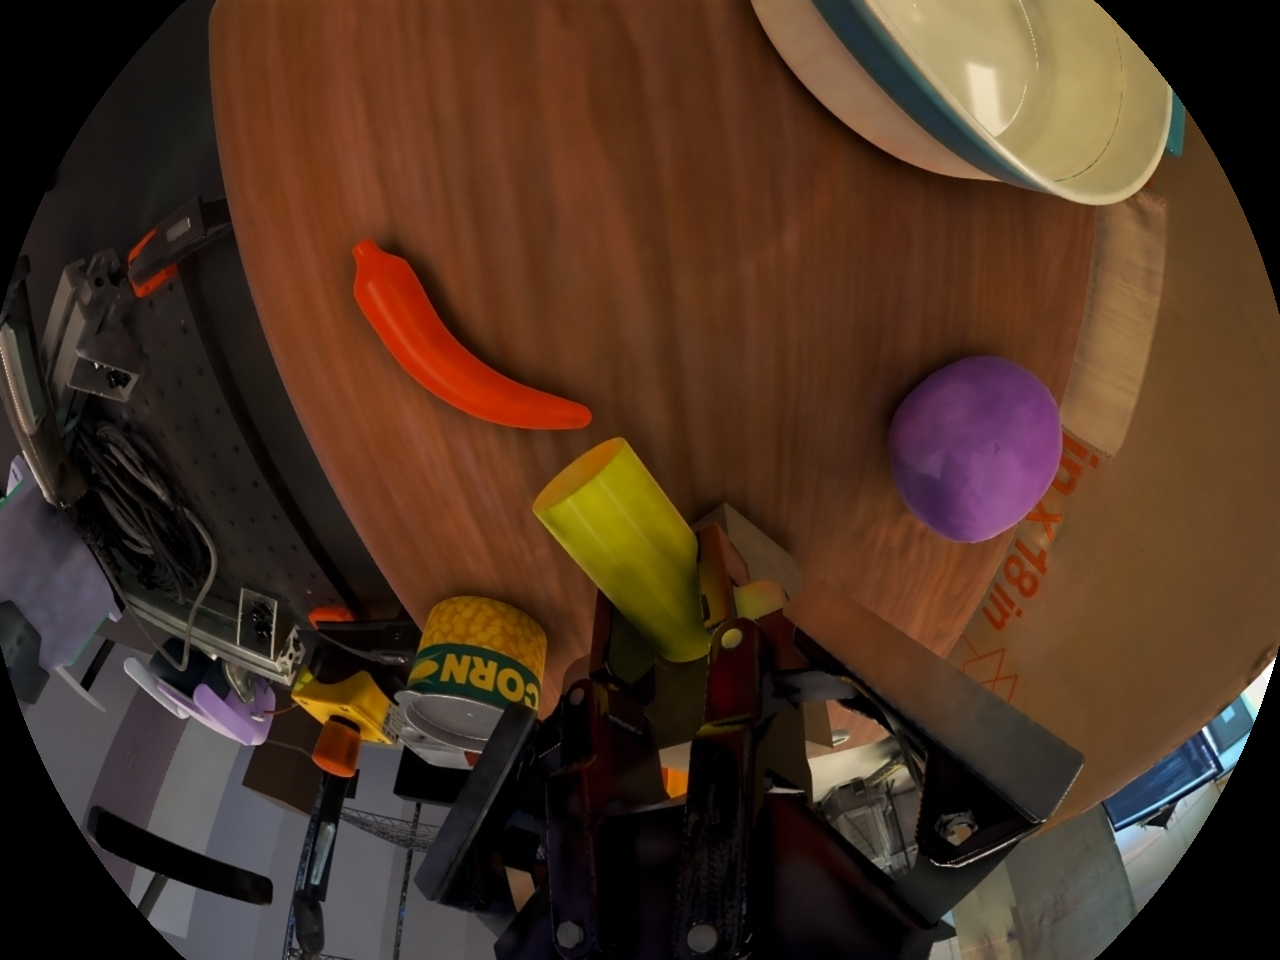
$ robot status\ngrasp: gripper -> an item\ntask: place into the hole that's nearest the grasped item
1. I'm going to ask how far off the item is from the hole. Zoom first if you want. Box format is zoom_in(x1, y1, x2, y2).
zoom_in(420, 400, 840, 820)
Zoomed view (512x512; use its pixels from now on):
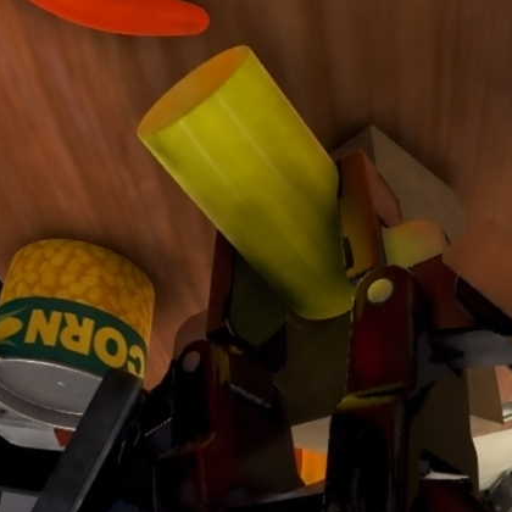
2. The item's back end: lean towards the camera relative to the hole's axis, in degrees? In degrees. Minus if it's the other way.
-1
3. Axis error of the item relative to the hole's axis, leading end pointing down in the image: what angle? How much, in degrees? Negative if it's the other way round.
17
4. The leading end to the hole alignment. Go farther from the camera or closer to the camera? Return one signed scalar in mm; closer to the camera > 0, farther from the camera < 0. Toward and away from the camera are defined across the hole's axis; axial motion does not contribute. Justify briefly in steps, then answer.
Leading end at (339, 272), hole at (321, 276)
Gap along the axis ≈ 5.4 mm
Pushed straight in, it lands at (353, 279)
Its miss has a component of 29.4 px closer to the camera
Scale that way ≈ 2.42 px/mm
Offset = 29.4 / 2.42 = 12.1 mm
Final answer: -12.1
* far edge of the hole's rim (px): (293, 260)
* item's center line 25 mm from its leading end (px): (283, 204)
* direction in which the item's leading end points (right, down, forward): [0.57, 0.76, 0.31]
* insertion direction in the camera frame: [0.73, 0.54, 0.41]
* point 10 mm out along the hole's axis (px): (295, 262)
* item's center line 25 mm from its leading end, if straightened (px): (265, 230)
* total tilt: 17°
